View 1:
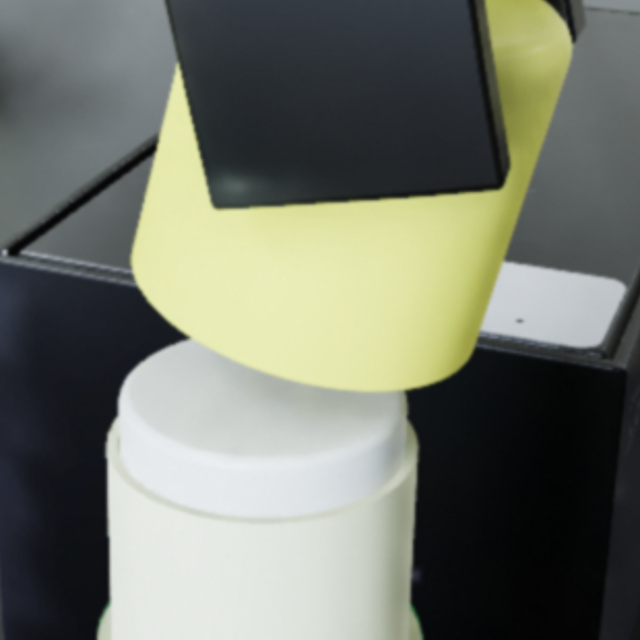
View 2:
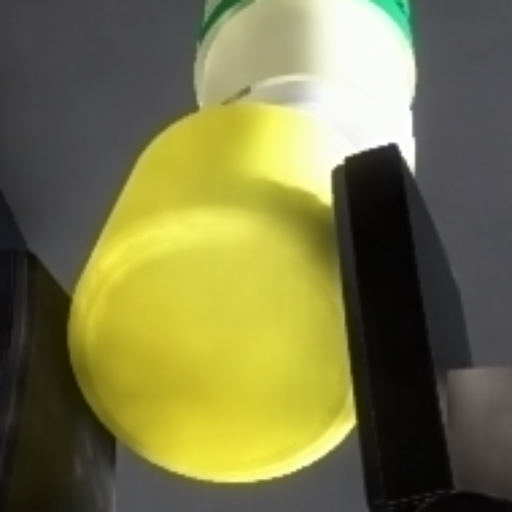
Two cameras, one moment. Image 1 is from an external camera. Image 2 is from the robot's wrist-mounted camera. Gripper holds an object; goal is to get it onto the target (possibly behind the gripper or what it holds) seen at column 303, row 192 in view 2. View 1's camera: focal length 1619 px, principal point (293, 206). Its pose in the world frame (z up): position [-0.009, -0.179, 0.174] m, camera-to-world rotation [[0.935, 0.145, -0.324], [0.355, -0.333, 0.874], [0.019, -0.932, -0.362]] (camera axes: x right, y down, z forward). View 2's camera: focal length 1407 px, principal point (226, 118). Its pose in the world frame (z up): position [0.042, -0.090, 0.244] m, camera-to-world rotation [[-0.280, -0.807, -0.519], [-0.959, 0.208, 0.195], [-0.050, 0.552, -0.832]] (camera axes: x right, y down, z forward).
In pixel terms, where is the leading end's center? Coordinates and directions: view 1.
(304, 293)

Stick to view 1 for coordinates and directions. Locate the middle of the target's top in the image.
(263, 388)

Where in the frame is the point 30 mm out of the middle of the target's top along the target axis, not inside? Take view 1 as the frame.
(267, 51)

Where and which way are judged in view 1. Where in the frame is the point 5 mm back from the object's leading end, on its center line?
(318, 243)

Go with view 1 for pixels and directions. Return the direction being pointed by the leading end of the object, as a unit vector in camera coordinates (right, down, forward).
[-0.24, 0.88, 0.41]

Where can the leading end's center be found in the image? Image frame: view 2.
(253, 227)

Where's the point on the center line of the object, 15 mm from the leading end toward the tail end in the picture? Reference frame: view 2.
(237, 287)

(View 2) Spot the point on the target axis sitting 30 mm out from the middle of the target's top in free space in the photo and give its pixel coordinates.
(302, 368)

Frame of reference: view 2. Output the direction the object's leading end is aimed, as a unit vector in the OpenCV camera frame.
[0.13, -0.35, 0.93]

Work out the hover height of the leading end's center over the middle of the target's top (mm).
7.0

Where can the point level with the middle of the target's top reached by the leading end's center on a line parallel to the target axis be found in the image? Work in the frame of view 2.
(255, 191)

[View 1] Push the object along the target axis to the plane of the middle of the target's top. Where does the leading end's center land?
(302, 364)

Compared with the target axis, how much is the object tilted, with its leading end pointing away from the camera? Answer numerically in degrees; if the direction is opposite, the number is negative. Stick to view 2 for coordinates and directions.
13

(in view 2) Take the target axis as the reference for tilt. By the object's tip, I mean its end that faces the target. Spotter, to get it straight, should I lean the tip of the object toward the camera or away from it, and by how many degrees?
Toward the camera, 13°

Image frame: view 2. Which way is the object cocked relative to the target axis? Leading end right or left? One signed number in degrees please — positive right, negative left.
5

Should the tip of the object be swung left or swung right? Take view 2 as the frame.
It should be swung left.

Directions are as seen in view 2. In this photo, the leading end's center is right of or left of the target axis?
Left

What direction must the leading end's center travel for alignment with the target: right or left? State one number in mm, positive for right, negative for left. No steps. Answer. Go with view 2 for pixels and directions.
5.8

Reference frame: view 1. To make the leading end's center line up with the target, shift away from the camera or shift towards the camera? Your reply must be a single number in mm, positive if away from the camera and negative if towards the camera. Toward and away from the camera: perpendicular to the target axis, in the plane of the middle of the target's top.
-4.6

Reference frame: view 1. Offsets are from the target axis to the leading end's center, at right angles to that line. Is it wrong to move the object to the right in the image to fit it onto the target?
Yes

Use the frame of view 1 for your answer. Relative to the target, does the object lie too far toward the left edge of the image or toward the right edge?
It lies too far toward the right edge.
